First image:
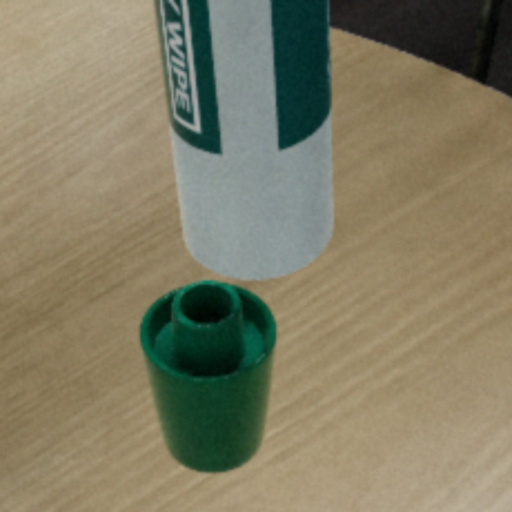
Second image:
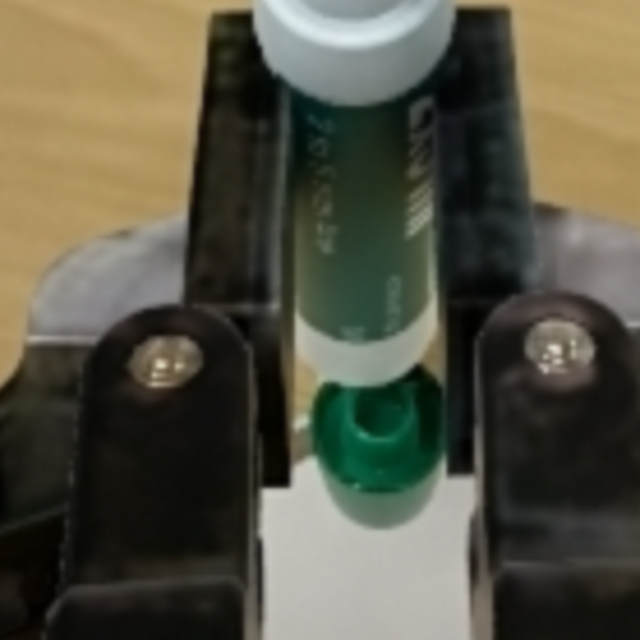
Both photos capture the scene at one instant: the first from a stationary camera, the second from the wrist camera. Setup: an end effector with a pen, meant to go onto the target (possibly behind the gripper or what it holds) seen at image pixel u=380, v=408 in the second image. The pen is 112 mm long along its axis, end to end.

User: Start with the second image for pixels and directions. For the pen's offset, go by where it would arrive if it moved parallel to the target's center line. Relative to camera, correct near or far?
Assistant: Near
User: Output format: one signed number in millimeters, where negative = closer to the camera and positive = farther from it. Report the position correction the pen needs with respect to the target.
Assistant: -6.9
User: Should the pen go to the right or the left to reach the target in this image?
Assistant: The right
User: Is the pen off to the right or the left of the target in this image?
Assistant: The left
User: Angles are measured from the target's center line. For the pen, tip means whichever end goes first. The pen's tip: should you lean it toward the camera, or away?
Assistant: toward
